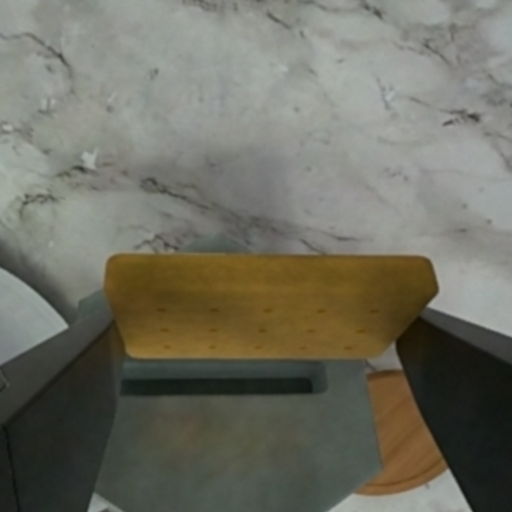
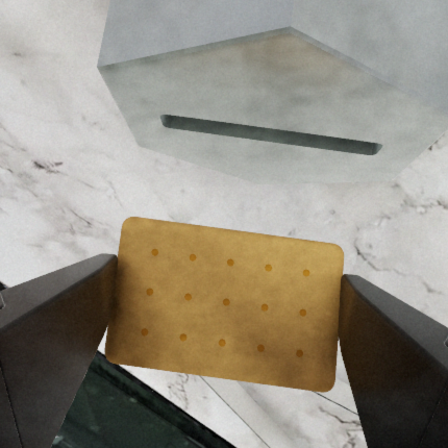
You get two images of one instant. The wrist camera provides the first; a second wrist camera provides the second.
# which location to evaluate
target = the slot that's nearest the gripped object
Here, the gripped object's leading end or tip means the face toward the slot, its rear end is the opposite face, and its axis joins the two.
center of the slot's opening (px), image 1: [219, 378]
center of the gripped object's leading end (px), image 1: [253, 344]
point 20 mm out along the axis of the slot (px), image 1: [225, 356]
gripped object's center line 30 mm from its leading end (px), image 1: [272, 287]
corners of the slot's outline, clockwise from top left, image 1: [112, 362], [324, 360], [329, 394], [110, 396]
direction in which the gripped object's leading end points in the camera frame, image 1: [-0.01, 0.53, 0.85]
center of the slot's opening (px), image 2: [269, 135]
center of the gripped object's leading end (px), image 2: [234, 231]
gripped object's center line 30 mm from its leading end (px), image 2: [218, 346]
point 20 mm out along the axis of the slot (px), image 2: [259, 206]
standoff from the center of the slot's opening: 27 mm
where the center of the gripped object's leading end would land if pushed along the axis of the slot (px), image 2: [248, 132]
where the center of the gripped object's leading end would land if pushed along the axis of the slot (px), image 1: [240, 377]
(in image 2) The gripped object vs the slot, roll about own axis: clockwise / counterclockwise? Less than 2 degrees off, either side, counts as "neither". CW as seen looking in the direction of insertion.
neither
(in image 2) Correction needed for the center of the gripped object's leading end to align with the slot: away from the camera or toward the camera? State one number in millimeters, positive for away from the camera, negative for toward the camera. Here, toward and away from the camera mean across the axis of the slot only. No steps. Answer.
0
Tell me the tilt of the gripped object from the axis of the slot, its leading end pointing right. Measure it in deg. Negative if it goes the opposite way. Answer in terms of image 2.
-1
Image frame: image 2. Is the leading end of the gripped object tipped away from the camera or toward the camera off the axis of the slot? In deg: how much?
toward, 1 degree
